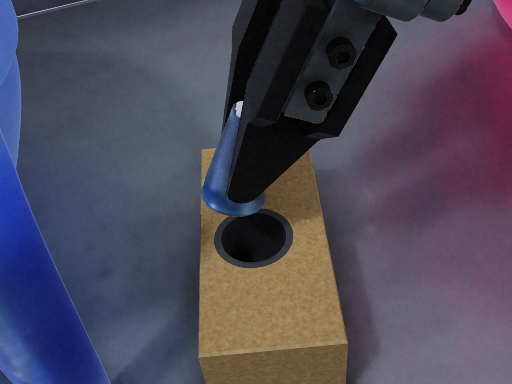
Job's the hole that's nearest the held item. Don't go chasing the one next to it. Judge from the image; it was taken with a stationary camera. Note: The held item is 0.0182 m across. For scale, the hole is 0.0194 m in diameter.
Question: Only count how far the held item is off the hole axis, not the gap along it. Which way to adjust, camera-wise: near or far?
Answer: Near.
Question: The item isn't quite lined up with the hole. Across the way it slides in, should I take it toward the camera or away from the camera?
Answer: toward
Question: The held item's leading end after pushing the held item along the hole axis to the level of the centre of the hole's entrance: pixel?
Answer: [239, 234]
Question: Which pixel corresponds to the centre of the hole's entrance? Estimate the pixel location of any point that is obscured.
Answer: [253, 236]
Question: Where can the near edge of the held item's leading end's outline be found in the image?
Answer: [236, 216]
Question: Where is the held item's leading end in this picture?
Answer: [233, 194]
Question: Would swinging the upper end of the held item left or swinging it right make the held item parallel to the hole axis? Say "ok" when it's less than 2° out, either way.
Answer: Left
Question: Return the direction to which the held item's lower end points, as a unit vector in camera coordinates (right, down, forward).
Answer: [-0.14, 0.74, 0.66]
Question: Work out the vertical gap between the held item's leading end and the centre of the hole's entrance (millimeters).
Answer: 16.8 mm
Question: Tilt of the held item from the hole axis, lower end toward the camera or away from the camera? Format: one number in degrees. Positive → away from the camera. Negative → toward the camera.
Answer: -1
